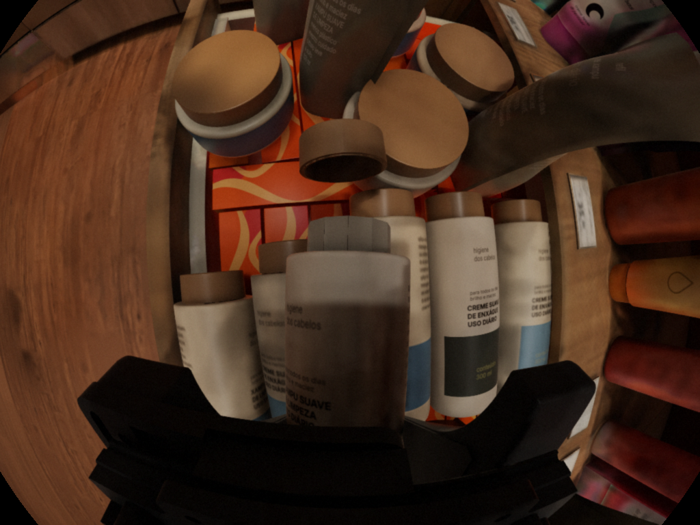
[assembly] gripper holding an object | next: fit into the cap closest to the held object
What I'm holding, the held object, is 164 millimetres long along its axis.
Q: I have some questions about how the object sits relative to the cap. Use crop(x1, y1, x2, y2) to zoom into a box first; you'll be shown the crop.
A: crop(150, 40, 560, 450)
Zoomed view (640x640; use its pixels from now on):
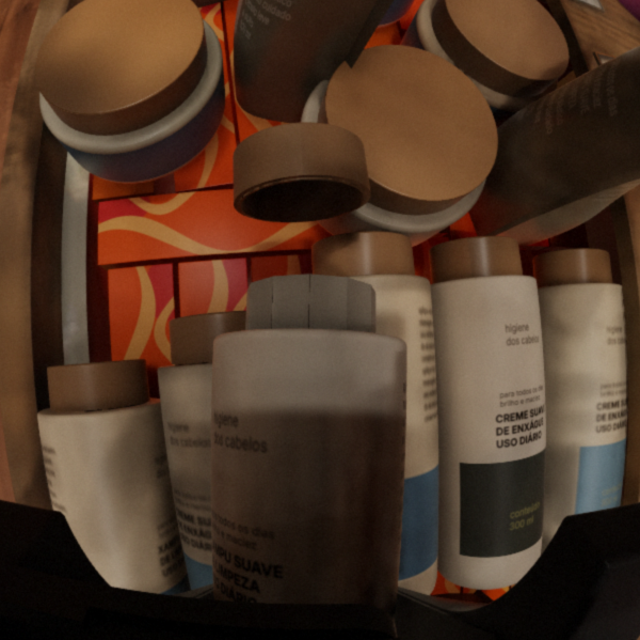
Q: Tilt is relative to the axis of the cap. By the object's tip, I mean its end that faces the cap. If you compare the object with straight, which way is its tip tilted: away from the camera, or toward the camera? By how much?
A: Away from the camera, 5 degrees
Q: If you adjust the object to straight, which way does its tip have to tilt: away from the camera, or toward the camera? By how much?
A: Toward the camera, 5 degrees
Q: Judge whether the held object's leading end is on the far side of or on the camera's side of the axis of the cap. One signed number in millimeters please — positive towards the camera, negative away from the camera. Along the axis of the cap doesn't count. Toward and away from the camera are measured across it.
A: 5.9
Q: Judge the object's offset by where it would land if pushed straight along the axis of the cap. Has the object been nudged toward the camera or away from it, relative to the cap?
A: Toward it
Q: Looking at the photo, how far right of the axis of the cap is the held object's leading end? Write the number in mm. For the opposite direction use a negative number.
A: 0.6
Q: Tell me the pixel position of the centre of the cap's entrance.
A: (302, 203)
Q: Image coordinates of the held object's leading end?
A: (311, 290)
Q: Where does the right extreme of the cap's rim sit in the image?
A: (364, 199)
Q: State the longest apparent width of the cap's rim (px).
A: 122
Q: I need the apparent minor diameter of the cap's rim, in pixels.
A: 41
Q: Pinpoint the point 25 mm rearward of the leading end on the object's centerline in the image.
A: (309, 372)
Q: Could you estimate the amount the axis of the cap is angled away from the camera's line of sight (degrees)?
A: 71
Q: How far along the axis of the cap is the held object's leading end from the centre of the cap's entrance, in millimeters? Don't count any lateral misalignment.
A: 30.5 mm
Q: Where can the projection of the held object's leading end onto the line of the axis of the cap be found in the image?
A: (309, 293)
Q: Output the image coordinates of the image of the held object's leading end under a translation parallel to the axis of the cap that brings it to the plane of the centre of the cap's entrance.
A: (303, 197)
